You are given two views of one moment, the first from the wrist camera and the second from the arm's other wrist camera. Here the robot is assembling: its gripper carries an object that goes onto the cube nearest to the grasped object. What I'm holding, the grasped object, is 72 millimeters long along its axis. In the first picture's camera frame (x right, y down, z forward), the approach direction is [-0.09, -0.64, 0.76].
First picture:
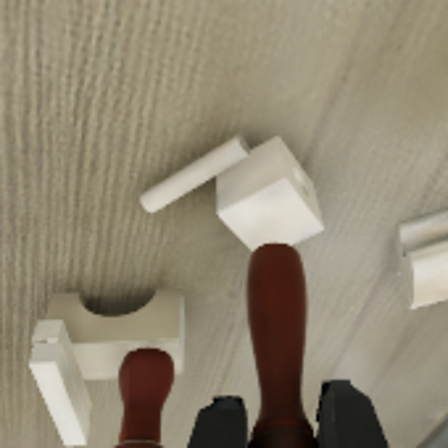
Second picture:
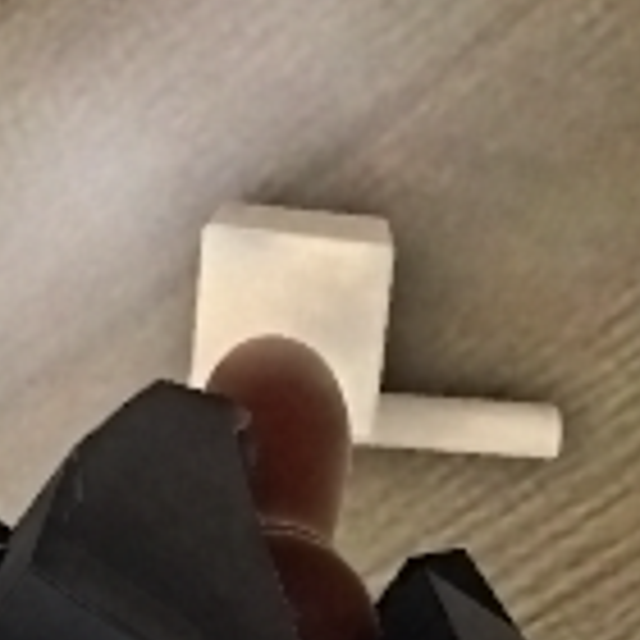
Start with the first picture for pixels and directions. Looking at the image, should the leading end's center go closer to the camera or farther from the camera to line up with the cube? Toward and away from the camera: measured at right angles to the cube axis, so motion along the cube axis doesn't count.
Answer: farther
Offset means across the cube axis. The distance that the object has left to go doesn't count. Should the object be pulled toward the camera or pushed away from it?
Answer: pushed
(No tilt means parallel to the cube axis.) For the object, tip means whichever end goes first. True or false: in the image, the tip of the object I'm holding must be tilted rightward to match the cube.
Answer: False
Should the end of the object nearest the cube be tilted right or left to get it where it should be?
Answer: left
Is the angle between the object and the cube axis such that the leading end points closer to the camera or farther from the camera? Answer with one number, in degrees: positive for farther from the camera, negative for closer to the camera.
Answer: -1
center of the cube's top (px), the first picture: (272, 223)
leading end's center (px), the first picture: (275, 259)
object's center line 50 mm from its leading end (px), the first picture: (281, 404)
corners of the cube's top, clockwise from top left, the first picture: (215, 215), (286, 179), (325, 231), (259, 262)
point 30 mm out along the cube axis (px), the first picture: (280, 286)
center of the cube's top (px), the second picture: (288, 334)
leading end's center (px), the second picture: (272, 395)
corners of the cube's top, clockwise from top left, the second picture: (202, 226), (395, 247), (374, 442), (185, 418)
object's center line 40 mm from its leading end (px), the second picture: (272, 522)
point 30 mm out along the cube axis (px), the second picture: (277, 394)
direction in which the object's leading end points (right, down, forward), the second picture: [0.07, -0.15, 0.99]
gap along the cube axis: 20.6 mm
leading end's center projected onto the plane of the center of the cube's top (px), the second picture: (280, 354)
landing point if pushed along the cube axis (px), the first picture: (269, 217)
